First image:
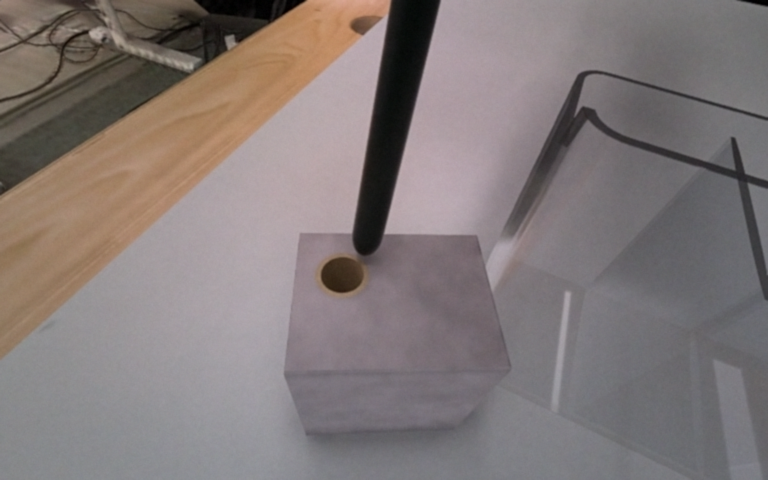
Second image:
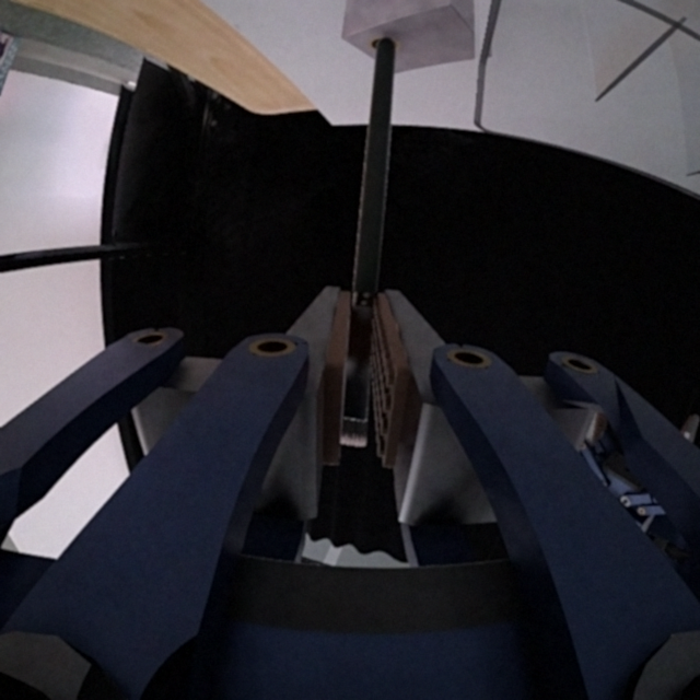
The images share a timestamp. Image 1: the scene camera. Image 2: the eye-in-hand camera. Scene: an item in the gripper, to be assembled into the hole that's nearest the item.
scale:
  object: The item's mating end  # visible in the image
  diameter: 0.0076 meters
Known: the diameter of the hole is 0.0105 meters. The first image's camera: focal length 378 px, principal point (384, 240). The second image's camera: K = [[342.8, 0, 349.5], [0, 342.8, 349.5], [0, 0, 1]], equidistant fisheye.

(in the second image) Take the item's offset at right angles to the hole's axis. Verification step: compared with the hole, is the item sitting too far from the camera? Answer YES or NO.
NO
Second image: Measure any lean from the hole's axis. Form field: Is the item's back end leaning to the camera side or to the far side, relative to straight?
The back end leans 10° to the camera side.
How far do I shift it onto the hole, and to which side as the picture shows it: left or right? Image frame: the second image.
0.8 mm to the left
